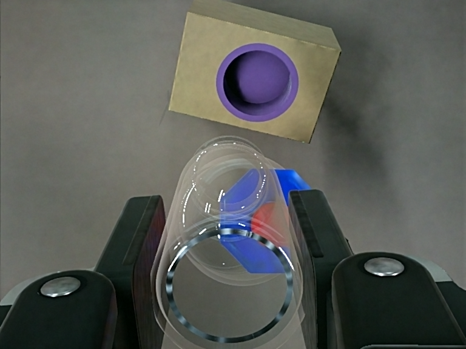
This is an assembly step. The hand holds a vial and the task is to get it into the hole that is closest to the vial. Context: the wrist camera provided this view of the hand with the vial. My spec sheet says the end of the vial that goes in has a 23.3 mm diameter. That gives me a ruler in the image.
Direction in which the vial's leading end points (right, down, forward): [-0.01, -0.27, 0.96]
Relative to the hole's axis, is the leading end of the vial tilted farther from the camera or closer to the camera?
Farther
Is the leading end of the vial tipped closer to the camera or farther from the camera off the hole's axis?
Farther
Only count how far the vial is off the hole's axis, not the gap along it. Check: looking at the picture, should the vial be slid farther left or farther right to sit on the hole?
Farther right
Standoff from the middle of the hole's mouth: 72.6 mm
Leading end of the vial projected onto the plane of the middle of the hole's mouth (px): [238, 88]
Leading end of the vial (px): [228, 173]
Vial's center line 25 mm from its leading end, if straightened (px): [223, 221]
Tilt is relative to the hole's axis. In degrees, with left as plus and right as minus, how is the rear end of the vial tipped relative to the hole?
-2°
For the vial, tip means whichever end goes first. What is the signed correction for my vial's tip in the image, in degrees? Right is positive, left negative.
2°
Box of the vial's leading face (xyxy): [188, 134, 268, 210]
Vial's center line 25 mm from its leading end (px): [228, 200]
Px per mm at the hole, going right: 2.4
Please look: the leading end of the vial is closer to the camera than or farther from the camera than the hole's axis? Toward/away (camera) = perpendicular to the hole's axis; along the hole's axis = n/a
Farther
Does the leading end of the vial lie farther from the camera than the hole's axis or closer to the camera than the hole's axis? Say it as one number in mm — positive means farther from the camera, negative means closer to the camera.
2.4
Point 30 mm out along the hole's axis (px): [256, 112]
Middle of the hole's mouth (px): [257, 84]
